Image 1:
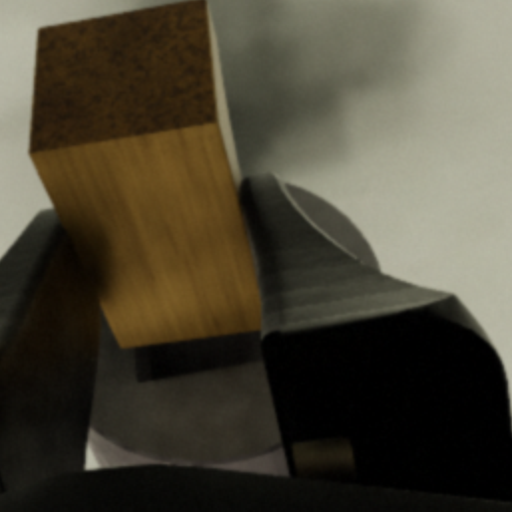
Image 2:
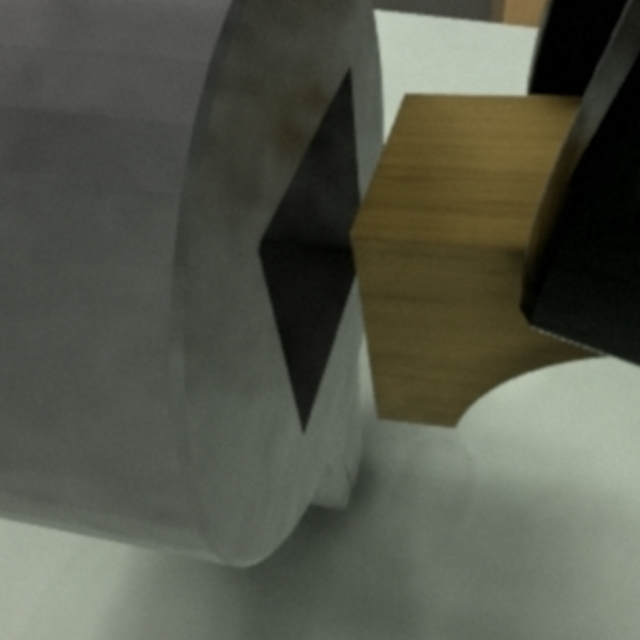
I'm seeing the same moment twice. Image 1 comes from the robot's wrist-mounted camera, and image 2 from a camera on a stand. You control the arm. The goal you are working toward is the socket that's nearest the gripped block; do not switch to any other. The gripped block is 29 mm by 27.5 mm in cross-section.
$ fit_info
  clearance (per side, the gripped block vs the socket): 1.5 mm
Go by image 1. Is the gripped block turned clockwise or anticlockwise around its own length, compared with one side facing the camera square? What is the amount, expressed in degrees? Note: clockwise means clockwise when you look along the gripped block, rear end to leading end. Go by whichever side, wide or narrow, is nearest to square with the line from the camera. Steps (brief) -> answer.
Across its leading end, its midline runs from (119, 286) to (265, 265)
Square to the camera, that would run from (121, 300) to (261, 251)
So it's rolled about 13° clockwise
=> clockwise, 13°
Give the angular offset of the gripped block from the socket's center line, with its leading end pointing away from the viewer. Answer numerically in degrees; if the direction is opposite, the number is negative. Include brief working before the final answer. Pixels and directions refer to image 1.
If it were straight, the gripped block would be seen about 38° from end-on
It's seen about 35° from end-on
Its rear end leans 38 - 35 = 3° toward the viewer, so its leading end points away from the viewer
=> 3
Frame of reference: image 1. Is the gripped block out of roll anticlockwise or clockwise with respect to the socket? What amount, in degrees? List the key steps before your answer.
Across its leading end, its midline runs from (119, 286) to (265, 265)
Matched to the socket, that would run from (119, 290) to (264, 261)
So it's rolled about 4° clockwise
=> clockwise, 4°
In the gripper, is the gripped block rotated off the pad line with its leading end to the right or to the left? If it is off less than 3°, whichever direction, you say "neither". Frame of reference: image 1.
neither
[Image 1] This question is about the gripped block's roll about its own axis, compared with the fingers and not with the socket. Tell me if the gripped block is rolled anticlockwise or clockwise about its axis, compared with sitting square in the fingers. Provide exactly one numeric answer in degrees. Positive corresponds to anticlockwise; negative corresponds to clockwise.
-2
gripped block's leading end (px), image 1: (191, 276)
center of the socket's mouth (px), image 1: (210, 301)
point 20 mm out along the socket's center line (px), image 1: (191, 238)
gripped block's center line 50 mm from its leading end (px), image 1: (132, 106)
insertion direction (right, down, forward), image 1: [0.23, 0.72, 0.65]
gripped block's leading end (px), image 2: (390, 252)
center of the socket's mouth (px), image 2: (327, 250)
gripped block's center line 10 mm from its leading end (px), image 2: (474, 258)
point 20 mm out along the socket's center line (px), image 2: (499, 271)
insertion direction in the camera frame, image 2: [-0.98, -0.12, 0.14]
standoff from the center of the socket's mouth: 7.1 mm
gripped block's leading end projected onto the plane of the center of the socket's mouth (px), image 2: (333, 246)
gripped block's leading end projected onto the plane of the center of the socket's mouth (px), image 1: (198, 297)
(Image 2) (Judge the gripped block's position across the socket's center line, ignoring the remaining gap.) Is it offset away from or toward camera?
Away
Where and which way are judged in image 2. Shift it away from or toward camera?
Toward
